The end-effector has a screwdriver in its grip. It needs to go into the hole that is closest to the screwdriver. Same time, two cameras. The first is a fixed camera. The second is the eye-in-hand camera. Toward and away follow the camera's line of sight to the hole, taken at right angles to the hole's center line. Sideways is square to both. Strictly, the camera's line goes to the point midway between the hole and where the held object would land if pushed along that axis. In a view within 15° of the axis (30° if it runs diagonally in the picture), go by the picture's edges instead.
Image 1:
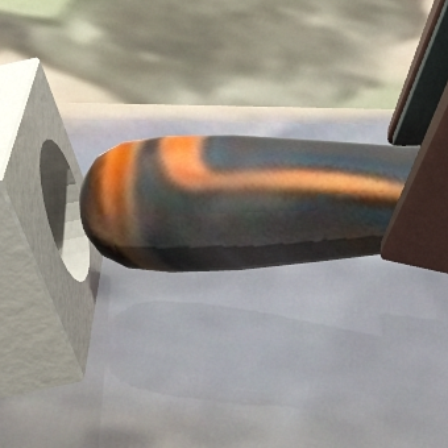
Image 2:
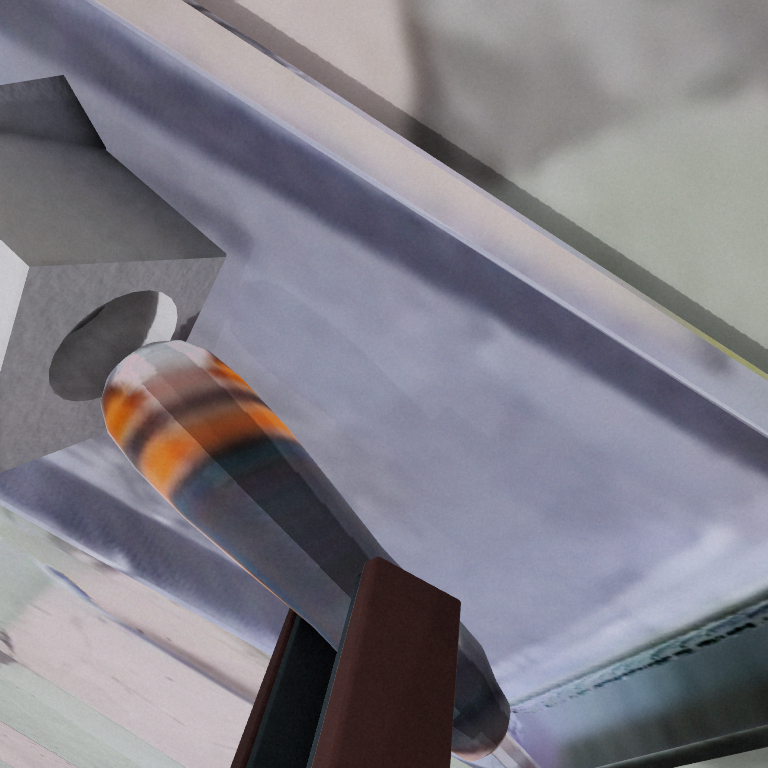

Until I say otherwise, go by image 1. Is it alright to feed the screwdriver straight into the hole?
No. Tilt the screwdriver's rear end 10° toward the top of the picture and 6° away from the viewer, pivoting on its leading end. Then guide it straight in.
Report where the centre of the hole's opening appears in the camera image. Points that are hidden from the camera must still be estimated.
(65, 210)
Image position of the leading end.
(86, 206)
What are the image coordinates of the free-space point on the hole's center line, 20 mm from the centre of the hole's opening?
(159, 191)
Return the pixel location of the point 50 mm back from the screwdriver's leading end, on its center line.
(325, 200)
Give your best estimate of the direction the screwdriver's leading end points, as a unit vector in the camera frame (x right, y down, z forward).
[-0.99, 0.02, 0.10]
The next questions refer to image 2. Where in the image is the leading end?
(132, 361)
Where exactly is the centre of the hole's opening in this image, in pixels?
(118, 347)
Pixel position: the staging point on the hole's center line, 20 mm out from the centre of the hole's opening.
(183, 408)
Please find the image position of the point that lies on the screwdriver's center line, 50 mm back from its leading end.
(295, 531)
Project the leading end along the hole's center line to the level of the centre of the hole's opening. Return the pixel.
(118, 348)
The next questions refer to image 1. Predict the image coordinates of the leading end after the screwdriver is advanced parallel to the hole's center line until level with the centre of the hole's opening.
(65, 210)
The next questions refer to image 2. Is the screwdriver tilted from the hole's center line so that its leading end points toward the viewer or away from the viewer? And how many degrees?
Toward, 11°
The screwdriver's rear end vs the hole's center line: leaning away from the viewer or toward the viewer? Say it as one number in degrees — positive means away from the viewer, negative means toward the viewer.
11
